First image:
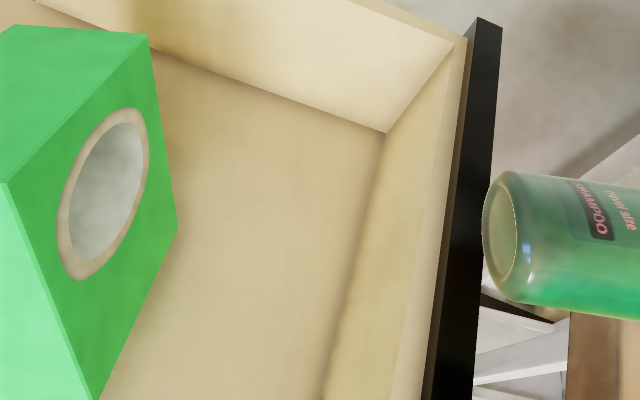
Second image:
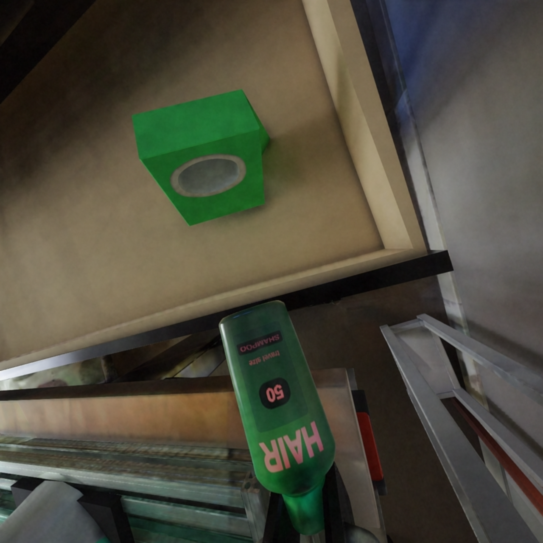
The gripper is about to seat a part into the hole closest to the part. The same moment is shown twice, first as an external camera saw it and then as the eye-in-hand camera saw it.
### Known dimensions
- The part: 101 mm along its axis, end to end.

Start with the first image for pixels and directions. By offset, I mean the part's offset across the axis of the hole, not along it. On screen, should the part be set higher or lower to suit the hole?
higher

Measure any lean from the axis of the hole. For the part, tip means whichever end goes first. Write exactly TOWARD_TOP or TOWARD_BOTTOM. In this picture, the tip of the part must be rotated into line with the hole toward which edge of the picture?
TOWARD_BOTTOM

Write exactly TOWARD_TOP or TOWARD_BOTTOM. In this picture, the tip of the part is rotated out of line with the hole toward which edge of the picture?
TOWARD_TOP

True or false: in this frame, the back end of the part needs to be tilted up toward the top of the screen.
True

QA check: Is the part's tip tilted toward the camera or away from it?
The tip is tilted 2° toward the camera.

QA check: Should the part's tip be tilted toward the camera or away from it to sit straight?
The tip should be tilted 2° away from the camera.

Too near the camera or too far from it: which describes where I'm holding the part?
Too far from it.
